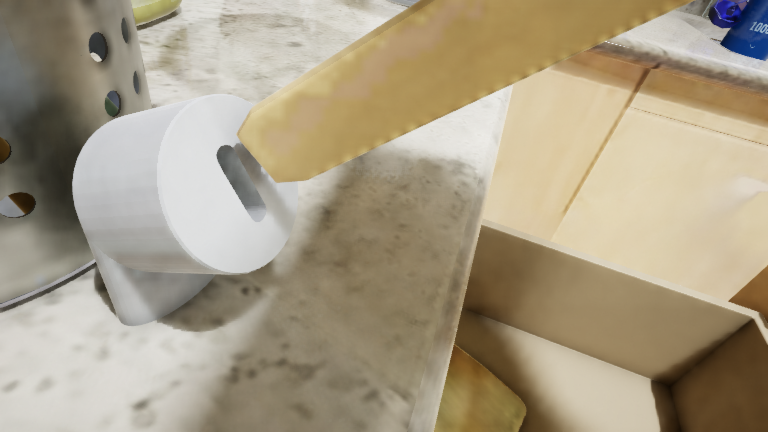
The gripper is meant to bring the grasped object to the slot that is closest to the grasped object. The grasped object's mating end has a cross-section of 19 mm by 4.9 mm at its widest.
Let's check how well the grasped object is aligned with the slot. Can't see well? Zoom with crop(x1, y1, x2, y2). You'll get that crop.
crop(210, 0, 600, 390)
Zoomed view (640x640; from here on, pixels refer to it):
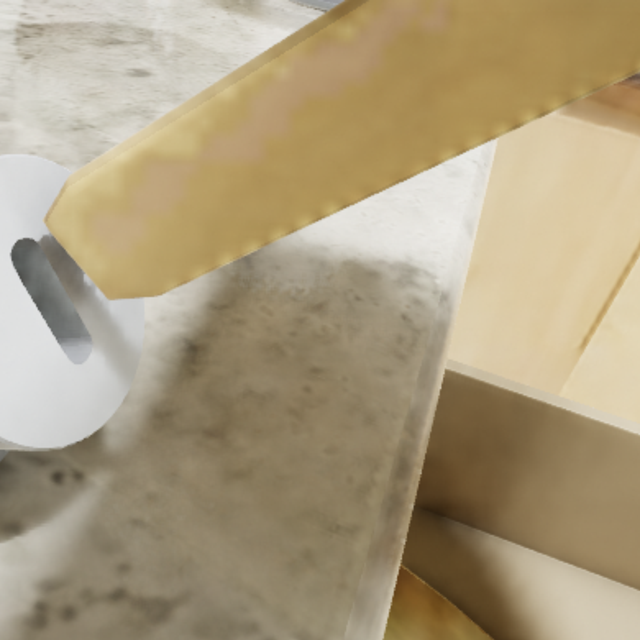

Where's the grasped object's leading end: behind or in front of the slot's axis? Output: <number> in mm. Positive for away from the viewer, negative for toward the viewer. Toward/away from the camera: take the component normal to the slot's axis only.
1.5

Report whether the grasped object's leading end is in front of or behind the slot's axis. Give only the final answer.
behind

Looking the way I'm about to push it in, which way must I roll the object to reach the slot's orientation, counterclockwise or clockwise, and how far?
Clockwise, 3°.

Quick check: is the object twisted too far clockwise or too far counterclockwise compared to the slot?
counterclockwise

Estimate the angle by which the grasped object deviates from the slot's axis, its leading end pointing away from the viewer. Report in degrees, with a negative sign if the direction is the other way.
7

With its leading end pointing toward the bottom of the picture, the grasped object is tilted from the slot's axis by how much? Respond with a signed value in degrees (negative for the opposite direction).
14

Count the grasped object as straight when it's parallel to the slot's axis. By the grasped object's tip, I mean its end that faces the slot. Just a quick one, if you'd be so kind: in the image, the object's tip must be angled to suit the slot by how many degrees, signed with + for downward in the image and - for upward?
-14°

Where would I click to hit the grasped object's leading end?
(80, 258)

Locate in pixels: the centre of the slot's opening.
(54, 303)

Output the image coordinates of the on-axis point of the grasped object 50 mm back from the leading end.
(403, 78)

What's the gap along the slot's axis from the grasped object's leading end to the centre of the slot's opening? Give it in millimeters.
4.7 mm

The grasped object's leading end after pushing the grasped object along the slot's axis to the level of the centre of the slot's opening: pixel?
(55, 261)
